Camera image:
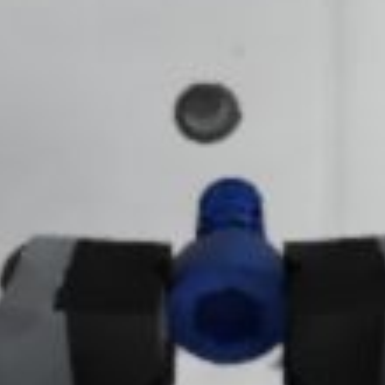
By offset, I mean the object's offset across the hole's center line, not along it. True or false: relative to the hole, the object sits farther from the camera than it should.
False

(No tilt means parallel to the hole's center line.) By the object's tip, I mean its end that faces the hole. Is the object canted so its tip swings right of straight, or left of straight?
Right

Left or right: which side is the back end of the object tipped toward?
Left

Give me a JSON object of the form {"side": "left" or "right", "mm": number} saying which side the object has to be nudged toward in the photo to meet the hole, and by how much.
{"side": "right", "mm": 1.5}

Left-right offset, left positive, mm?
1.5 mm

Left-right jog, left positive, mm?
-1.5 mm
